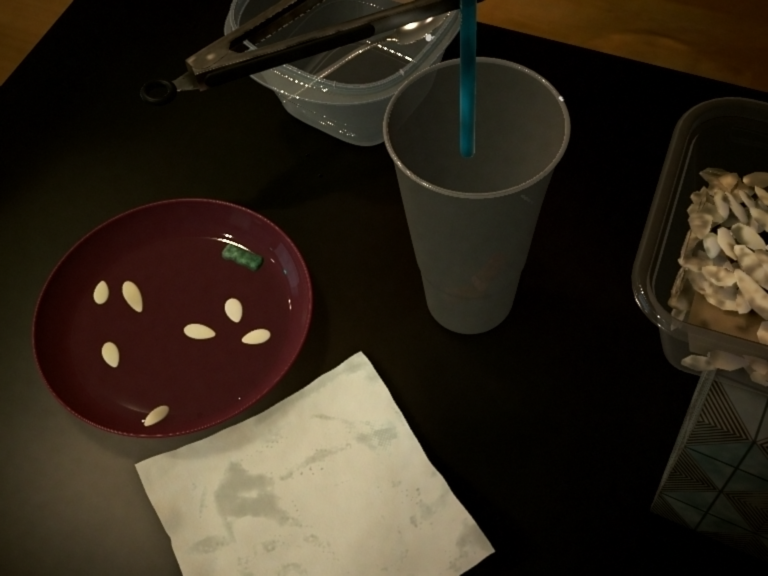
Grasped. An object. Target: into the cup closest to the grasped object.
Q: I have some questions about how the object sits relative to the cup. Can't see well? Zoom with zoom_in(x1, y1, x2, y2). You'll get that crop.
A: zoom_in(240, 0, 600, 360)
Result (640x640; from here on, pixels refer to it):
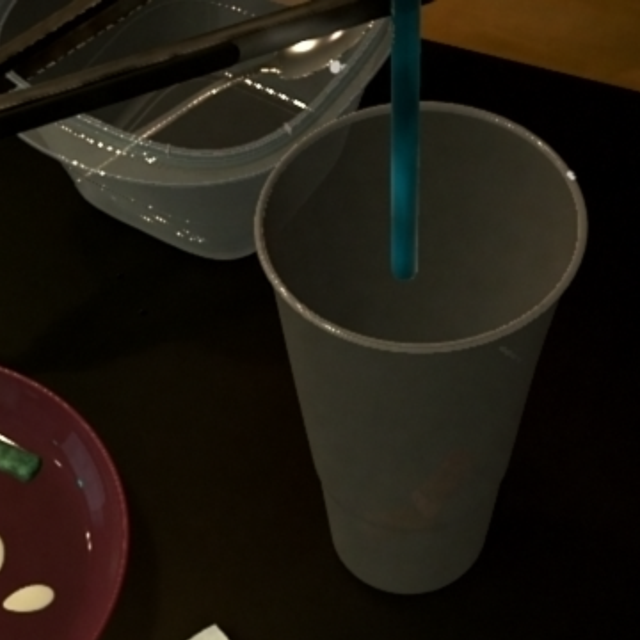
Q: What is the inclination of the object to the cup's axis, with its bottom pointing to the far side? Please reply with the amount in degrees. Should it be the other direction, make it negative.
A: 0
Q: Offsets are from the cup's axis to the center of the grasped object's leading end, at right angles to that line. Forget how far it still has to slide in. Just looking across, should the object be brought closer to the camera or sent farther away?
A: farther away
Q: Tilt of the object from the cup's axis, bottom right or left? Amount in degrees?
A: 1 degree right
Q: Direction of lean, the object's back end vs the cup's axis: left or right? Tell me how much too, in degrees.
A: 1 degree left
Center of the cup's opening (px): [420, 218]
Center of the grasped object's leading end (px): [404, 272]
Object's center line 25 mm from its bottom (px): [404, 213]
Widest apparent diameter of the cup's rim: 317 px
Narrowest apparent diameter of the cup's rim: 236 px
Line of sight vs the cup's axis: 42 degrees
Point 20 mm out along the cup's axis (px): [421, 171]
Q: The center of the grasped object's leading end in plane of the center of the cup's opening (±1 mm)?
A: Yes
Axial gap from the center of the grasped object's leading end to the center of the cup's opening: 0.4 mm
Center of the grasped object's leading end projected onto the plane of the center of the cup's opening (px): [404, 273]
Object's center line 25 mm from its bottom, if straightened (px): [405, 213]
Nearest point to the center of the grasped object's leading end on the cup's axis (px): [420, 217]
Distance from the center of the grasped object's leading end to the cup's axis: 21.9 mm
